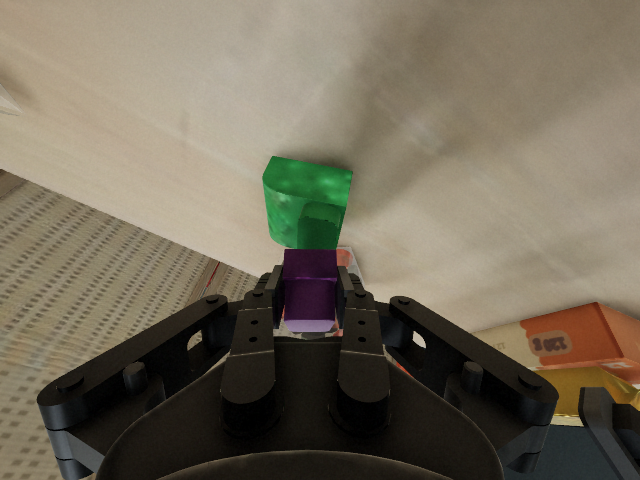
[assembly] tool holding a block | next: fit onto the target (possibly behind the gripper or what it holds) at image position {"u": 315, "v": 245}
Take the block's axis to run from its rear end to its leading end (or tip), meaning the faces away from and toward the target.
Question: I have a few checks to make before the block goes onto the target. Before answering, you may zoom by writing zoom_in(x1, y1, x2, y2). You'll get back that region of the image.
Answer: zoom_in(220, 170, 400, 350)
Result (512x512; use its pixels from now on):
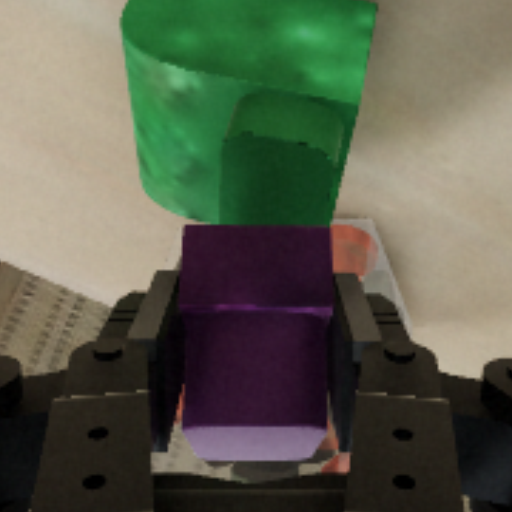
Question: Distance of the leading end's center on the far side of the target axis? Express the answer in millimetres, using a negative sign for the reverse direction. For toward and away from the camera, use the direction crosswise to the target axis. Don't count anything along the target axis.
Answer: +2.6
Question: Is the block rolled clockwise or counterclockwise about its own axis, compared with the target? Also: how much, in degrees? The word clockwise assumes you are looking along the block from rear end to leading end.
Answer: 1° counterclockwise
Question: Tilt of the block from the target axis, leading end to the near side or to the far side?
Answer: near side
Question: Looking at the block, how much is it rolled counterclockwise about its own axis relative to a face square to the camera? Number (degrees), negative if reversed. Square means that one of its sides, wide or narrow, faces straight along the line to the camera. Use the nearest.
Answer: 0
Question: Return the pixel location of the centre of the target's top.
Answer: x=271, y=214
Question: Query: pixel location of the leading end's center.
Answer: x=256, y=277
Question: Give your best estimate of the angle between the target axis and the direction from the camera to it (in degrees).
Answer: 55
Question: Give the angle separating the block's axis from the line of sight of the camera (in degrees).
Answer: 70
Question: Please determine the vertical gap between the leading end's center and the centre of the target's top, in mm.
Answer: 17.4
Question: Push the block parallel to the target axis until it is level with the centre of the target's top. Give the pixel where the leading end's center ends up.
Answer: x=271, y=220
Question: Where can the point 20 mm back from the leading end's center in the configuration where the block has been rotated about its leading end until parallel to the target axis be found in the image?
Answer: x=237, y=351
